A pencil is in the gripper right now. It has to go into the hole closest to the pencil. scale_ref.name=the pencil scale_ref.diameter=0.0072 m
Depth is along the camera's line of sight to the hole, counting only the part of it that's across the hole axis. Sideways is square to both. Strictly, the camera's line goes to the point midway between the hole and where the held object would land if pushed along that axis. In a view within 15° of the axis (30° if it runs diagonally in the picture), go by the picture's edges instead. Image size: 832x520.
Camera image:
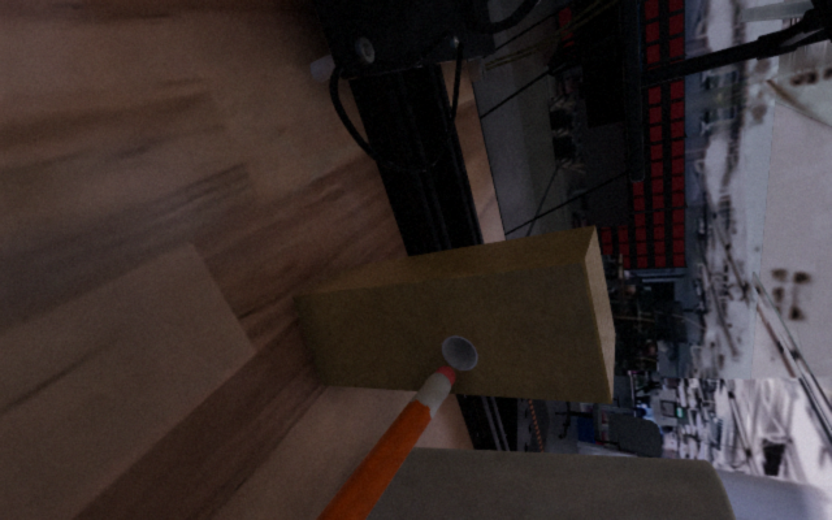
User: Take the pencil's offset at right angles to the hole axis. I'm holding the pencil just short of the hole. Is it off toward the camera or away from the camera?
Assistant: It's off away from the camera.
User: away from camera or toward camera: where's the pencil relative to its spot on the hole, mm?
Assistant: away from camera, 6.2 mm
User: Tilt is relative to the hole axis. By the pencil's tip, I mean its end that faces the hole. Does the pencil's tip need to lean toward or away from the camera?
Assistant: It needs to lean toward the camera.
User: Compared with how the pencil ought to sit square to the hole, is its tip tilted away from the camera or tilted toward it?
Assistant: Away from the camera
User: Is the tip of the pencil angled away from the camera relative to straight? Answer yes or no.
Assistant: yes
